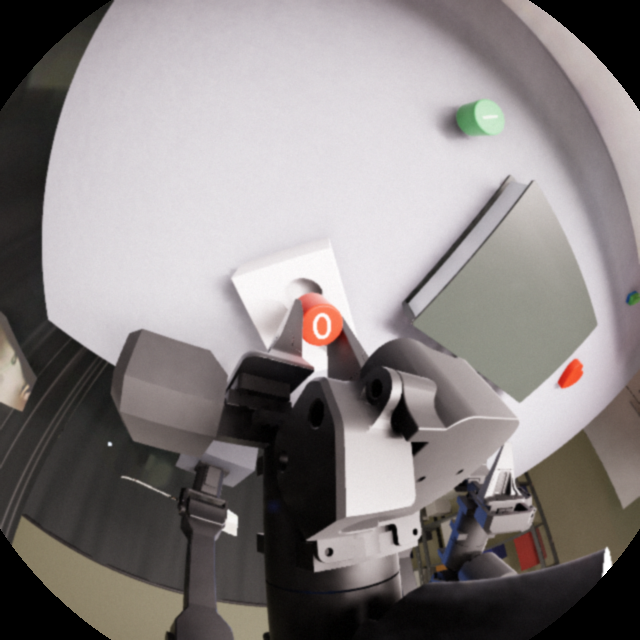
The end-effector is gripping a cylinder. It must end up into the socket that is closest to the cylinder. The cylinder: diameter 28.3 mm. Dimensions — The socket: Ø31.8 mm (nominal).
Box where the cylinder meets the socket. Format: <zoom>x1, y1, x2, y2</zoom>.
<zoom>260, 220, 370, 330</zoom>
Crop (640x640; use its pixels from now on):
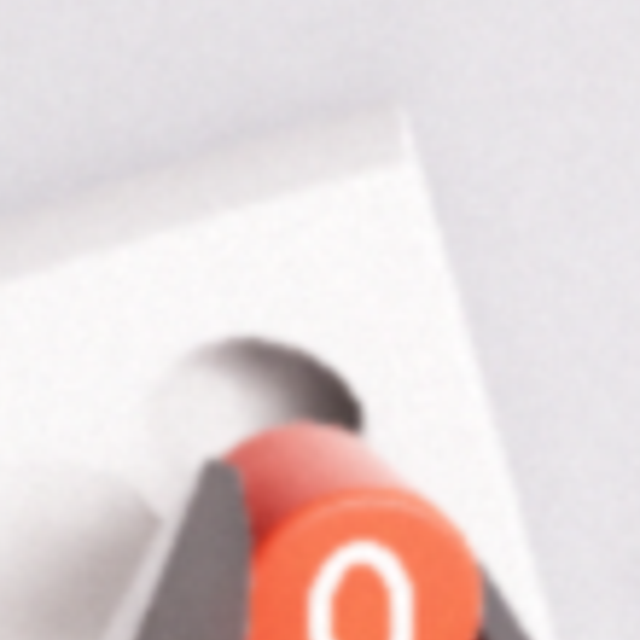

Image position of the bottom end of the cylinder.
(292, 531)

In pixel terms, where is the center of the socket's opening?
(248, 449)

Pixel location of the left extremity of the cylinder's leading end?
(179, 532)

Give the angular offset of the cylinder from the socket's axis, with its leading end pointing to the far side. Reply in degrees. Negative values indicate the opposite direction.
13

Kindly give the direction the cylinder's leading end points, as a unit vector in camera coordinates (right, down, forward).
[-0.29, -0.36, 0.89]

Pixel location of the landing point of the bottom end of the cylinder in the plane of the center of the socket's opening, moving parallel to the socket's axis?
(295, 476)

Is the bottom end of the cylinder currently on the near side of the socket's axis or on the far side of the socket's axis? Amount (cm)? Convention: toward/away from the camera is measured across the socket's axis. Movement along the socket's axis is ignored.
Far side, 0.4 cm

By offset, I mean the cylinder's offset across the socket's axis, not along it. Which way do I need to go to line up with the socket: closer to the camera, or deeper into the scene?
Closer to the camera.

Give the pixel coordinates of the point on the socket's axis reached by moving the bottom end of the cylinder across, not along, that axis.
(241, 503)

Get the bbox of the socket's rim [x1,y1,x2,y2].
[126, 337, 370, 552]

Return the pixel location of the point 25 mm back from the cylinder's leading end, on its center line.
(352, 607)

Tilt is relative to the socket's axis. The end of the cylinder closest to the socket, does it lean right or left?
It leans left.
